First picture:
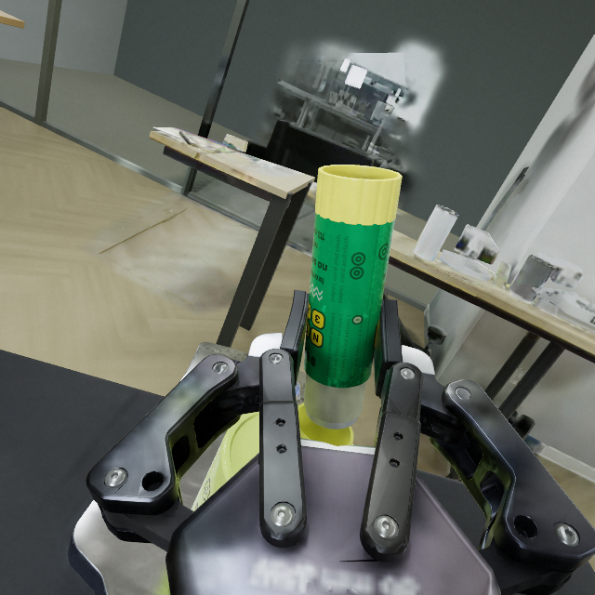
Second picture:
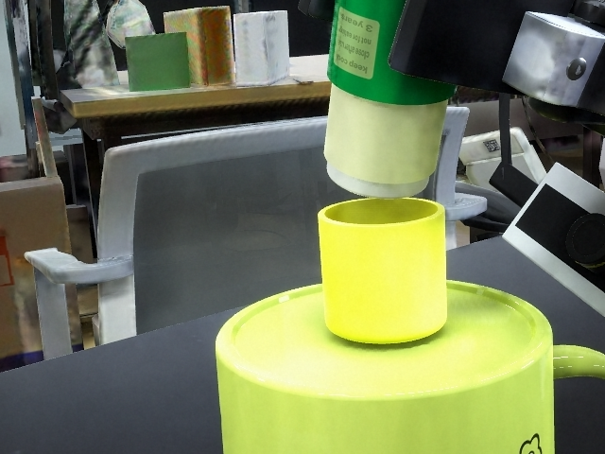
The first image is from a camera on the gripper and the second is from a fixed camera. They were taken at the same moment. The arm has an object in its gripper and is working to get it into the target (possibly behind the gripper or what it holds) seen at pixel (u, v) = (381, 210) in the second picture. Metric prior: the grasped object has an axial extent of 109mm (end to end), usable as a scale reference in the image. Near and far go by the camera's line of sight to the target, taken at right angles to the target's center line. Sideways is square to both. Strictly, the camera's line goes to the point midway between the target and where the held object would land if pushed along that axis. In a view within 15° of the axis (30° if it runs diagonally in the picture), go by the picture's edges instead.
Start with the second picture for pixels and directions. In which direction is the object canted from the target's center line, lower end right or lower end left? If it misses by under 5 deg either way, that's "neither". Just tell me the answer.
left
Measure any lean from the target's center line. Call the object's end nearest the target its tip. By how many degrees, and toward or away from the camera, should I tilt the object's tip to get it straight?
15.7 degrees, toward the camera.
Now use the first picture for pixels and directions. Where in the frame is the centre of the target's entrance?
(324, 425)
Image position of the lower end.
(332, 411)
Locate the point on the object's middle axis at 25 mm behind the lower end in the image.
(337, 366)
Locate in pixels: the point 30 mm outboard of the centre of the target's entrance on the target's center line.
(350, 377)
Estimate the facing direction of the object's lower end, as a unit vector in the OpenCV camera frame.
[-0.06, 0.90, 0.43]
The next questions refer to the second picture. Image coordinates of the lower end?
(377, 175)
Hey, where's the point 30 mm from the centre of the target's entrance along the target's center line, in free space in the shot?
(376, 87)
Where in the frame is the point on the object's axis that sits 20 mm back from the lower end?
(388, 99)
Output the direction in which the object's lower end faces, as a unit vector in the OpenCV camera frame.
[-0.09, 0.86, 0.50]
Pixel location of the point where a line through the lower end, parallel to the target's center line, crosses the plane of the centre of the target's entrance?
(378, 210)
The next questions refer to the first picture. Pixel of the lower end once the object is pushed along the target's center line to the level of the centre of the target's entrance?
(324, 424)
